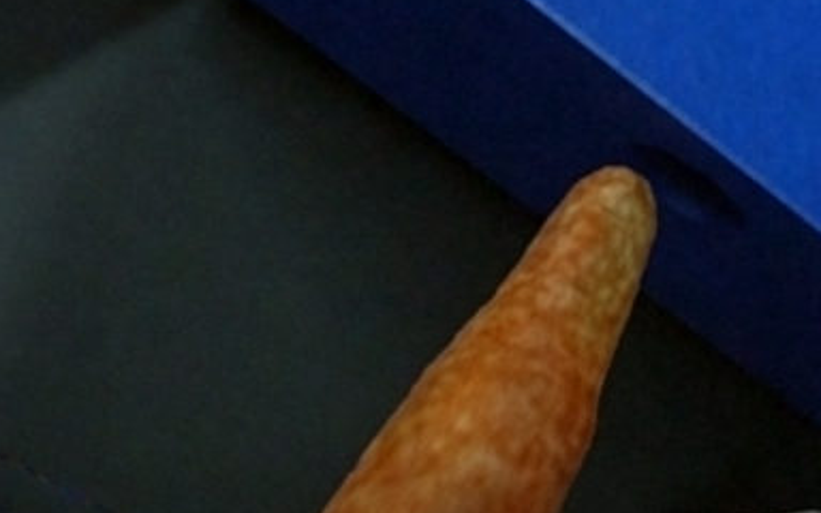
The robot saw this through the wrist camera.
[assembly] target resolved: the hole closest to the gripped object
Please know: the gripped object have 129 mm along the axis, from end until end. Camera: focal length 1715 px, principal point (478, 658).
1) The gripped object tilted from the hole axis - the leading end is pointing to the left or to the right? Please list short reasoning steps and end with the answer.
Leading end at (634, 170)
30 mm back along its center line: (480, 466)
If it were straight, that would be at (452, 454)
The difference has a component of 30.6 px to the right
At about 11.39 px/mm, that's 30.6 / 11.39 = 2.7 mm
Its back end leans asin(2.7 / 30) = 5° that way, so its leading end points to the left
Answer: Left
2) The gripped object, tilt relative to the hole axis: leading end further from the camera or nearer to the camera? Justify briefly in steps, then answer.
If it were straight, the gripped object would be seen about 73° from end-on
It's seen about 69° from end-on
Its back end leans 73 - 69 = 4° nearer to the camera, so its leading end points further from the camera
Answer: Further
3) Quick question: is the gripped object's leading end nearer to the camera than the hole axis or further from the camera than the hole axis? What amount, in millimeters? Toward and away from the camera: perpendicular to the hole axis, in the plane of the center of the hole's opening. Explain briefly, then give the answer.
Leading end at (634, 170), hole at (682, 187)
Gap along the axis ≈ 3.2 mm
Pushed straight in, it lands at (653, 140)
Its miss has a component of 23.3 px nearer to the camera
Scale that way ≈ 3.49 px/mm
Offset = 23.3 / 3.49 = 6.7 mm
Answer: 6.7 mm nearer
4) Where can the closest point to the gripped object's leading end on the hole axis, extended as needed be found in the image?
(663, 216)
